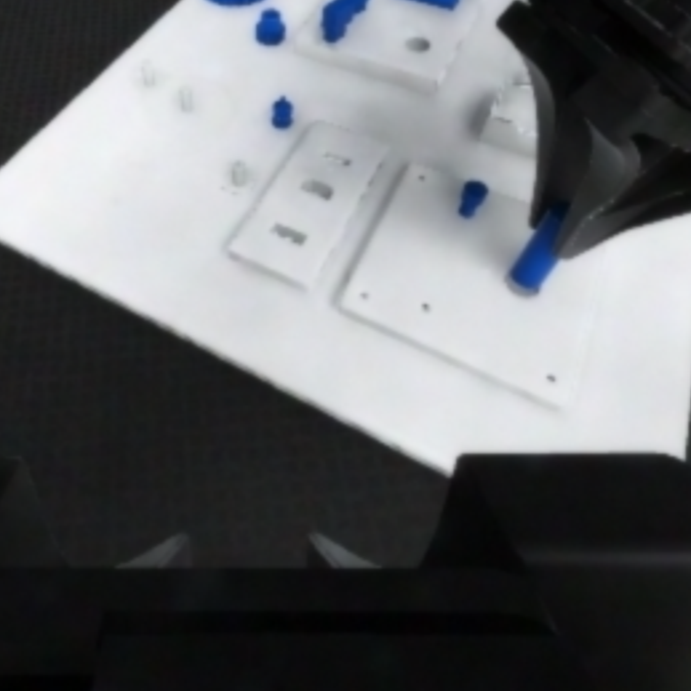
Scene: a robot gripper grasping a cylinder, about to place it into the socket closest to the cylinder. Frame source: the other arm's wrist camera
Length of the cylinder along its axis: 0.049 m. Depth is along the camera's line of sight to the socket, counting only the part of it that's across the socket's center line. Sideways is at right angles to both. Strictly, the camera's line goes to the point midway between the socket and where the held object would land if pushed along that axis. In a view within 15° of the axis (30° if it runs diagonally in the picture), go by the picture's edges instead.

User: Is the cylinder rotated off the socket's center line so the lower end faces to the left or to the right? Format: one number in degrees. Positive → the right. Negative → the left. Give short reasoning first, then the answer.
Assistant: Lower end at (526,276)
30 mm back along its center line: (551,240)
If it were straight, that would be at (548,241)
The difference has a component of 1.6 px to the right
At about 2.42 px/mm, that's 1.6 / 2.42 = 0.7 mm
Its back end leans asin(0.7 / 30) = 1° that way, so its lower end points to the left
So: -1
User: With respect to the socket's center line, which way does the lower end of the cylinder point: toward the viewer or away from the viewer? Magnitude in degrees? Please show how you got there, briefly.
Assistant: Lower end at (526,276)
30 mm back along its center line: (551,240)
If it were straight, that would be at (548,241)
The difference has a component of 2.2 px away from the viewer
At about 1.63 px/mm, that's 2.2 / 1.63 = 1.3 mm
Its back end leans asin(1.3 / 30) = 2° that way, so its lower end points toward the viewer
So: 2° toward
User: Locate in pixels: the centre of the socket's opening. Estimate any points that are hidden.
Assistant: (522,282)
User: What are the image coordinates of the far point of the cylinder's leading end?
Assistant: (532,266)
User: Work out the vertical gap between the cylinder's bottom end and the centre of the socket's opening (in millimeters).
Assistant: 5.0
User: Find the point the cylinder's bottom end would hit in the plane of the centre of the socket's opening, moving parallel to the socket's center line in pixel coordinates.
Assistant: (522,281)
